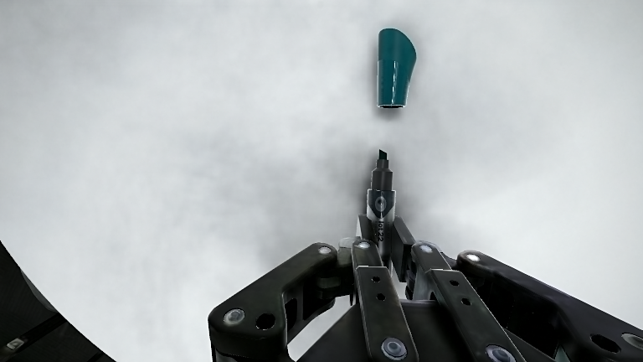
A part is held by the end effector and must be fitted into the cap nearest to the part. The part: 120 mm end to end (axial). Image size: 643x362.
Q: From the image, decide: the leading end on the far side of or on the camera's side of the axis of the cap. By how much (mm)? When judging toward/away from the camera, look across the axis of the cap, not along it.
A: Hard to tell from this view: probably between 11.0 mm to the camera's side and 9.0 mm to the far side. I'd look again from closer, or from another side.
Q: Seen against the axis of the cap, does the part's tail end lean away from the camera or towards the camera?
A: Towards
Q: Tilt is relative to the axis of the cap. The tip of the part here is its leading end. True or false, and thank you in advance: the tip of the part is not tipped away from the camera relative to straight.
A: False
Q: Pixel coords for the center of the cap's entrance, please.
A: (391, 106)
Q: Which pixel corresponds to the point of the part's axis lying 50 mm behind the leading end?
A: (378, 232)
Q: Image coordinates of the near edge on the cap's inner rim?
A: (391, 105)
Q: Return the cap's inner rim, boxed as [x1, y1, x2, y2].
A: [379, 105, 403, 108]
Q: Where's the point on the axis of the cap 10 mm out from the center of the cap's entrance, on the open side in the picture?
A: (390, 124)
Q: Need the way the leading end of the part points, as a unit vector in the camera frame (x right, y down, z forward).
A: [0.04, -1.00, -0.02]
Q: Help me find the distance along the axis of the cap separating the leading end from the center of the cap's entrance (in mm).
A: 25.1 mm
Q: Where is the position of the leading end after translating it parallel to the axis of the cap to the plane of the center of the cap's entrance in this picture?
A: (384, 106)
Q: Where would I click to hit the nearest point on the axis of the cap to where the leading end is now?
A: (388, 149)
